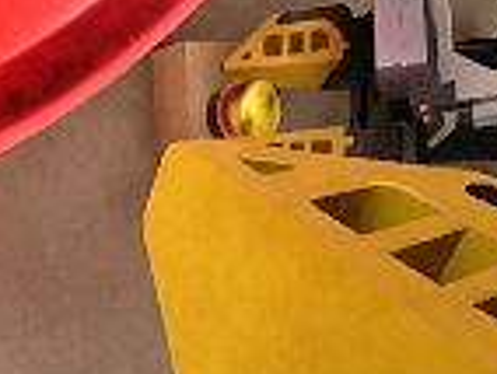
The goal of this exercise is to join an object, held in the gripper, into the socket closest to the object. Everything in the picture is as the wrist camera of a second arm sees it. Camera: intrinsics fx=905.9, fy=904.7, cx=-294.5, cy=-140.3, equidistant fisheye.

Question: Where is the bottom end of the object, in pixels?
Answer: (238, 112)

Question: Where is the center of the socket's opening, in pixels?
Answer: (230, 116)

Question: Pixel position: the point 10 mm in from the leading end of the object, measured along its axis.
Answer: (252, 110)

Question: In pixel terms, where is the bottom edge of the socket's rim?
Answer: (235, 147)

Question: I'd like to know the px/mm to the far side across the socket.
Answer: 1.5

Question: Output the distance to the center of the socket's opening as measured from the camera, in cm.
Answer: 48.3 cm

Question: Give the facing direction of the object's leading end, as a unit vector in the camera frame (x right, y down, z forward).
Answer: [-0.24, 0.32, 0.91]

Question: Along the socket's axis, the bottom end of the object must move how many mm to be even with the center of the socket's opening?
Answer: Hard to tell from this far: about 0 to 46 mm. A closer look would help.

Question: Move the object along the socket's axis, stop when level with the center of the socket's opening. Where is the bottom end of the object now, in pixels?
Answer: (226, 116)

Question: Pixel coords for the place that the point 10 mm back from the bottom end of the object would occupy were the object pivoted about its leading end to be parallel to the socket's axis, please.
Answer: (250, 109)

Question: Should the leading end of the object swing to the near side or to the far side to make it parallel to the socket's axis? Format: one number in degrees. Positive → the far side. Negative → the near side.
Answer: 9

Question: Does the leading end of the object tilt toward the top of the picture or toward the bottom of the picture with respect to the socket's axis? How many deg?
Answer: 4° up

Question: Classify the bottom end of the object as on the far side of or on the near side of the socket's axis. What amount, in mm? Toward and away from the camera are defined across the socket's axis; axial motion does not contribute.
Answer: Unclear from this view: probably between 5 mm to the near side and 5 mm to the far side. I'd look again from closer, or from another side.
